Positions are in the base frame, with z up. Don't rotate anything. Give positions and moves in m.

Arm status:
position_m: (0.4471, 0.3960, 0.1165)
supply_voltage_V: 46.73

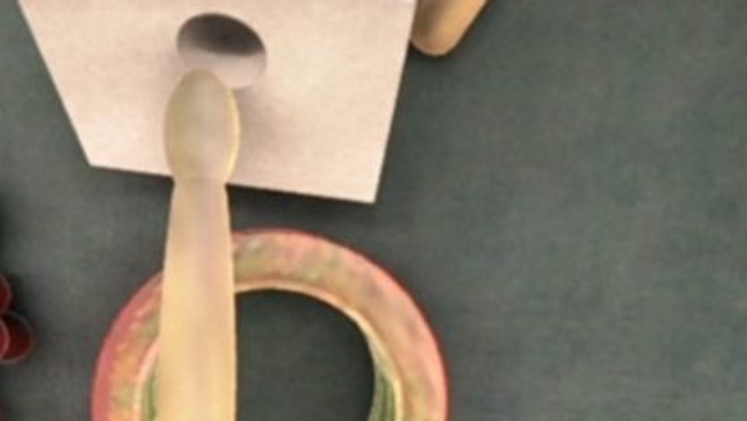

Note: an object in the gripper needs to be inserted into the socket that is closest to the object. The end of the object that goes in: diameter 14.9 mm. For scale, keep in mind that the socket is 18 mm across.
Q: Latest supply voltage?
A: 46.73 V
